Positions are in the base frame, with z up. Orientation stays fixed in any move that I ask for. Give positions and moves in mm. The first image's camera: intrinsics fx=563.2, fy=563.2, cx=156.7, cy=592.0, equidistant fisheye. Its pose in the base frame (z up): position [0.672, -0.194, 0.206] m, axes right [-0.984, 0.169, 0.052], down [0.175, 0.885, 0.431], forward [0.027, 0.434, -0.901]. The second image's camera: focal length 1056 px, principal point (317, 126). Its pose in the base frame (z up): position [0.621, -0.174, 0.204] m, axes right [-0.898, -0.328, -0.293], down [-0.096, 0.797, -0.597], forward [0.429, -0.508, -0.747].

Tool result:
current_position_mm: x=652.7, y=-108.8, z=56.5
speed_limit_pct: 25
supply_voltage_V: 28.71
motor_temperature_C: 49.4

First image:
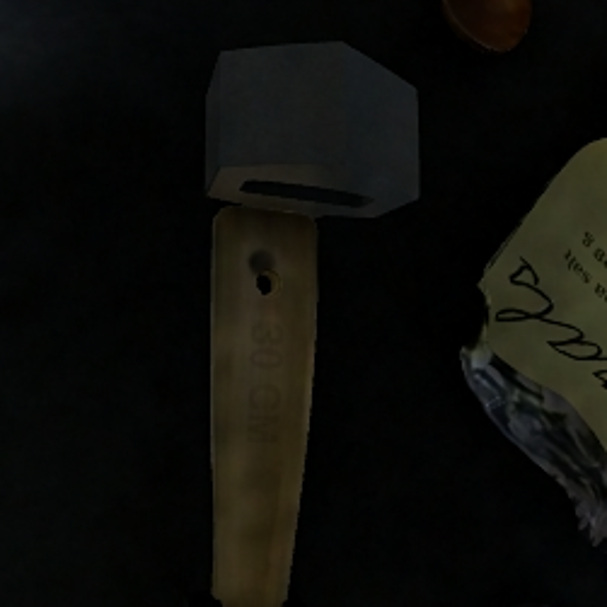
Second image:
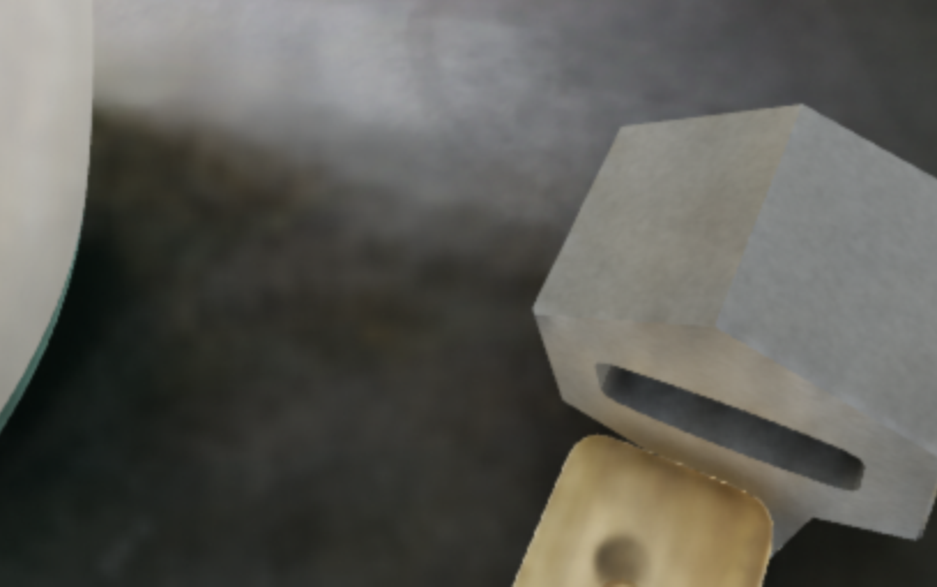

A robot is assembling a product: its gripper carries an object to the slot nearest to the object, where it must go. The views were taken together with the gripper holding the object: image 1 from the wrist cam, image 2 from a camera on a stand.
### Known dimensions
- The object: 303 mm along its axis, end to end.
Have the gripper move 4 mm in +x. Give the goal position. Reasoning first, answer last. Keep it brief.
Now at x=652.7, y=-108.8, z=56.5
Move by x=4.0, y=0.0, z=0.0
x: 652.7 + 4.0 = 656.7
y: -108.8 + 0.0 = -108.8
z: 56.5 + 0.0 = 56.5
Answer: x=656.7, y=-108.8, z=56.5
